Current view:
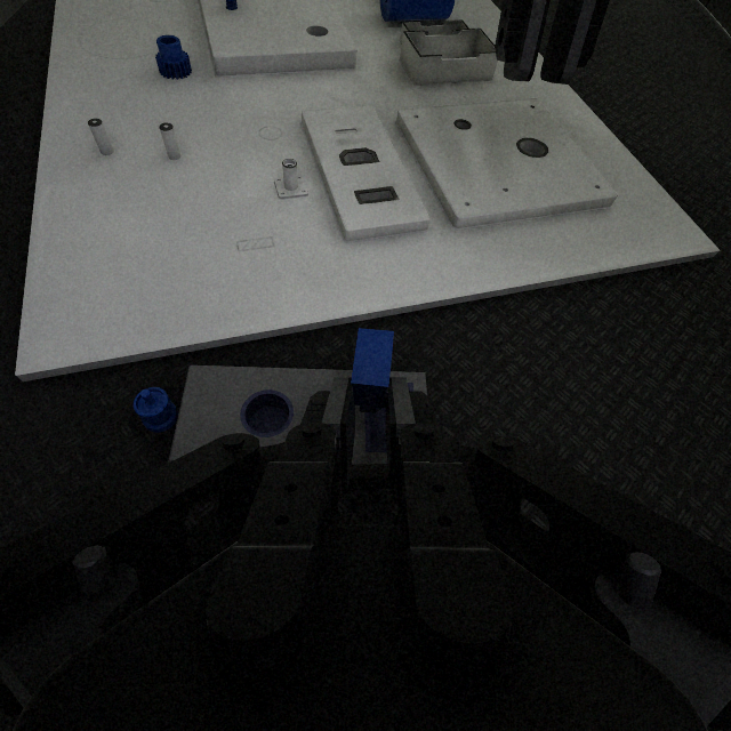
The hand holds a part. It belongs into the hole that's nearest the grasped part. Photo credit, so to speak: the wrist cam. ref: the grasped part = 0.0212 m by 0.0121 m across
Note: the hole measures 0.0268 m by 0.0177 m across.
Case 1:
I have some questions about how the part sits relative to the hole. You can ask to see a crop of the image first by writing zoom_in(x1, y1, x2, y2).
zoom_in(300, 340, 440, 480)
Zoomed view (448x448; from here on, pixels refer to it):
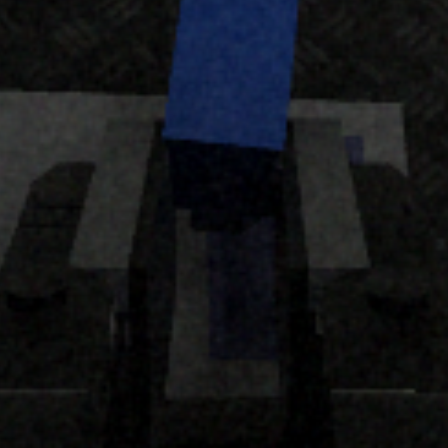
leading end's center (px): (232, 167)
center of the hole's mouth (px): (289, 242)
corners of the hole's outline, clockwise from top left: (219, 149), (350, 153), (364, 341), (223, 338)
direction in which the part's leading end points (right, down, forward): [0.01, 0.48, 0.88]
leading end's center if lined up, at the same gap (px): (311, 169)
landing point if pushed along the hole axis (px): (216, 240)
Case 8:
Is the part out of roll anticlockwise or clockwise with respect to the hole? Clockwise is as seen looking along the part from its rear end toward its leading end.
clockwise
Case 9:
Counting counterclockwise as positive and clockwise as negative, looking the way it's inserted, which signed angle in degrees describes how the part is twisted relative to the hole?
-7.1°
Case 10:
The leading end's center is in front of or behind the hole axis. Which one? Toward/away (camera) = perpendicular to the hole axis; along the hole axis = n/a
in front
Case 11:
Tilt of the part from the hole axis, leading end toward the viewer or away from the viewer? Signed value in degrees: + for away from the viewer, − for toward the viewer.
4.1
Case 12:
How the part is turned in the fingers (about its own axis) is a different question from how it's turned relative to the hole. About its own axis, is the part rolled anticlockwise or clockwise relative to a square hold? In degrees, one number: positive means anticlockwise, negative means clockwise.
-5.6
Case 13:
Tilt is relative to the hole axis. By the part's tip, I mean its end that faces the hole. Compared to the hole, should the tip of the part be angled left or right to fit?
Left.
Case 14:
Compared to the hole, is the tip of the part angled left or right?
Right.
